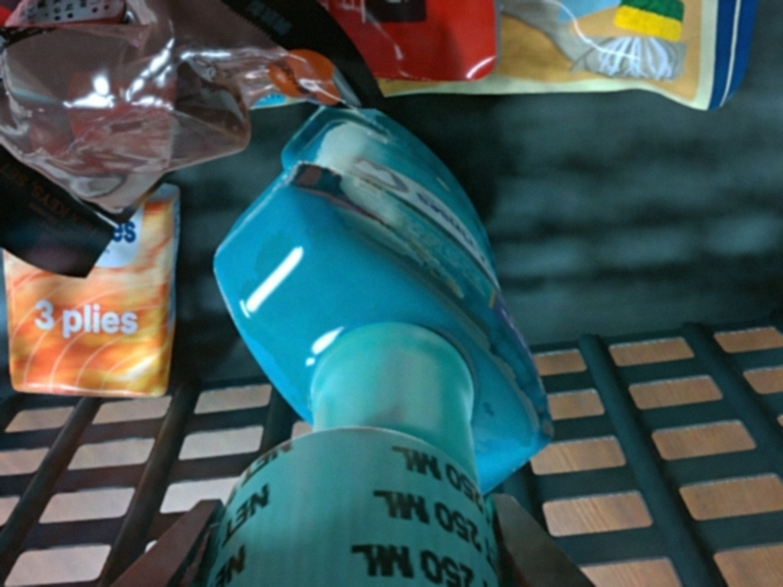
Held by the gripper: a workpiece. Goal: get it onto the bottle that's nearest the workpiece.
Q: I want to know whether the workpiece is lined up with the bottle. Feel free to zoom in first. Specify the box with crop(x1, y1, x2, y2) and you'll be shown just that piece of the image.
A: crop(200, 167, 620, 587)
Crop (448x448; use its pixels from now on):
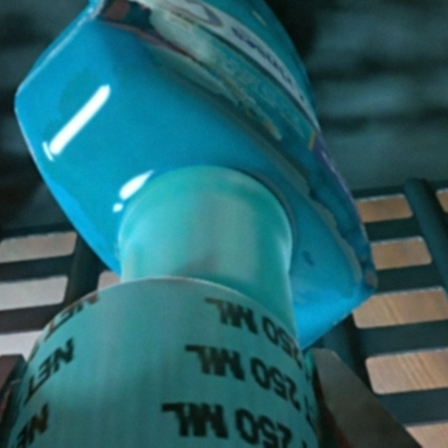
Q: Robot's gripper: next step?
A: Swing the workpiece's back end 4° to the near side, pivoting on its leading end. Shift the workpiece 5 mm right and 2 mm to the far side. Then slide it straight on.
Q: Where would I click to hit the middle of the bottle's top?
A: (204, 363)
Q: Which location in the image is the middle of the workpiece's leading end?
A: (167, 383)
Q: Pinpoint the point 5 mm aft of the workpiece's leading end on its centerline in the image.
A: (166, 415)
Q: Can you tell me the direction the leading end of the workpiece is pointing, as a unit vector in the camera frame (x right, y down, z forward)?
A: [-0.02, -0.45, 0.89]
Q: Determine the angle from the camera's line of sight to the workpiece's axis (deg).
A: 44°
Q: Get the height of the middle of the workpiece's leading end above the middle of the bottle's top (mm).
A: 6 mm
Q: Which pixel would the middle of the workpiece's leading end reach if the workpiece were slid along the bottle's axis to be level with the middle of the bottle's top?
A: (169, 352)
